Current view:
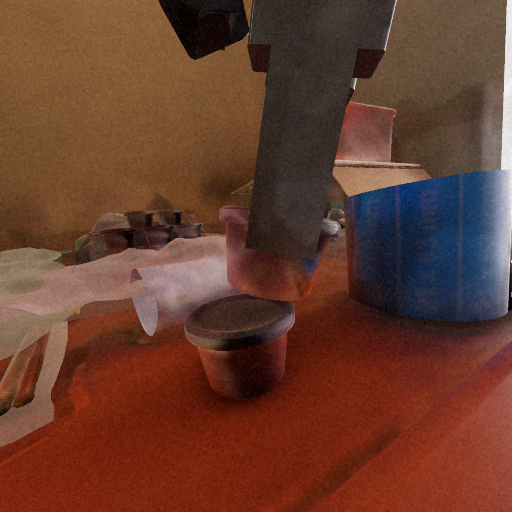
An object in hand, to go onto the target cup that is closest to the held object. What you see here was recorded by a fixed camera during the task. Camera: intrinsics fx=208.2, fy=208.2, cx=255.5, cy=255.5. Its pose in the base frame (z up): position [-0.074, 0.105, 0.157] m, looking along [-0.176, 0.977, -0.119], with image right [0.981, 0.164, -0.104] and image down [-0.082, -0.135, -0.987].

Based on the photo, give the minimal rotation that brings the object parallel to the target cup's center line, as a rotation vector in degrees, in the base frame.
[1, -14, 0]
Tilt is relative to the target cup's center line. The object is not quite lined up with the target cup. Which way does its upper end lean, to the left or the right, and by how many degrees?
To the right, 14.3°
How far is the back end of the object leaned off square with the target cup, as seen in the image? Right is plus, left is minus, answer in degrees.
14.3°
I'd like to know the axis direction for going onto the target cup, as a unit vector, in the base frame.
[0.00, 0.00, -1.00]
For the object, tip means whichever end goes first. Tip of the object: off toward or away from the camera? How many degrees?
Away, 1.9°
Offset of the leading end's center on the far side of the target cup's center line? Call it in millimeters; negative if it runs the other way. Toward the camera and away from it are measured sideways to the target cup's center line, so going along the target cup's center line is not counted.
-2.5
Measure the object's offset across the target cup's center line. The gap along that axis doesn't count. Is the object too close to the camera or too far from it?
Too close
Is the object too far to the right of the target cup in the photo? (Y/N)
Y
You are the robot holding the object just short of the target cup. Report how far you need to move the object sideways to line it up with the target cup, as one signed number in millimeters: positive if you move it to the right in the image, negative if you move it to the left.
-11.3 mm
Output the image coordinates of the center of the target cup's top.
(239, 308)
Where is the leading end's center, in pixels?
(267, 286)
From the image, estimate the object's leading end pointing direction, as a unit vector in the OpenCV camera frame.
[-0.15, 0.98, 0.14]
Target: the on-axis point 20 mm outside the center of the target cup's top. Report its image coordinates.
(233, 256)
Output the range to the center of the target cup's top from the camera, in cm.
8.2 cm
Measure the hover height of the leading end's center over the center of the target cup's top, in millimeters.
8.1 mm
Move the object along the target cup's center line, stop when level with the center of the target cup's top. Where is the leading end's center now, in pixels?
(269, 307)
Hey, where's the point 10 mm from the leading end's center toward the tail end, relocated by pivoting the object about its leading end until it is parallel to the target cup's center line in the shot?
(265, 259)
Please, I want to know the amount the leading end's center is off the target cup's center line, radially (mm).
11.6 mm
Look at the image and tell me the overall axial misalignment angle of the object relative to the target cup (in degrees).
14.4°
